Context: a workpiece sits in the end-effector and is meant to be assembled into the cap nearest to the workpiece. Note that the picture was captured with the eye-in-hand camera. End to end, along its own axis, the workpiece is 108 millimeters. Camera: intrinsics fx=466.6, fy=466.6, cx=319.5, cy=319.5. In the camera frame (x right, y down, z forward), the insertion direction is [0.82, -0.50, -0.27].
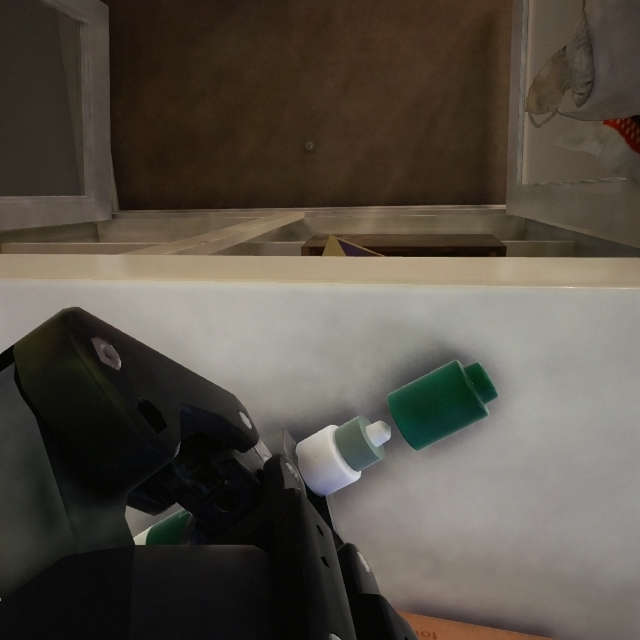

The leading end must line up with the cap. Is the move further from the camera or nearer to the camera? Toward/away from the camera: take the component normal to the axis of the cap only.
further
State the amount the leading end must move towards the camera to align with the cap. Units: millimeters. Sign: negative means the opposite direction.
-2.3
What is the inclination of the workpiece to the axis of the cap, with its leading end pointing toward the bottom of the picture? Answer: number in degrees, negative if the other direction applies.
-1
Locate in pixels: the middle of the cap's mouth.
(403, 422)
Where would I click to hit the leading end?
(390, 426)
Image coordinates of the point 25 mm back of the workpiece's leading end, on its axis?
(322, 463)
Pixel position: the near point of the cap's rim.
(396, 425)
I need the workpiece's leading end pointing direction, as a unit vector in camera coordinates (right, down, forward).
[0.81, -0.52, -0.26]
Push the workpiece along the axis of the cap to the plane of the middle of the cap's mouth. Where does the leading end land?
(400, 421)
